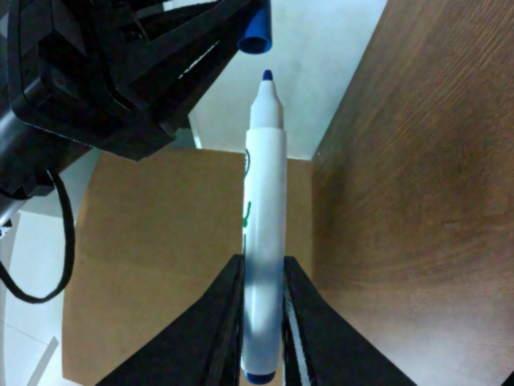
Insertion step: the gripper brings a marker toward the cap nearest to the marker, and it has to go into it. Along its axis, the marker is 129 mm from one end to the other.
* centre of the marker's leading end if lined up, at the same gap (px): [253, 71]

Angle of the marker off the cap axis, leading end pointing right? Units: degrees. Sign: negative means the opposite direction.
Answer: 1
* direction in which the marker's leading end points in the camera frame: [0.03, -1.00, 0.05]
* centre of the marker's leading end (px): [267, 69]
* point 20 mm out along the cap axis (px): [253, 85]
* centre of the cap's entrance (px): [254, 45]
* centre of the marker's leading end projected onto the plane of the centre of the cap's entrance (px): [267, 43]
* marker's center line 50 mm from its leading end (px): [265, 191]

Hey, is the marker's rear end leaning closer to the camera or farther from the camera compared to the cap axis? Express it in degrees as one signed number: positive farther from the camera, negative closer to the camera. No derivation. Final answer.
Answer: -1
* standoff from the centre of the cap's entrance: 13.5 mm
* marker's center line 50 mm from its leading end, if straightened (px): [266, 191]

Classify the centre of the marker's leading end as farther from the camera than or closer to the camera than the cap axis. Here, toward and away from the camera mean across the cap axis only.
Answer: closer

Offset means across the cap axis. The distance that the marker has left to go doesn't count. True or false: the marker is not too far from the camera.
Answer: True
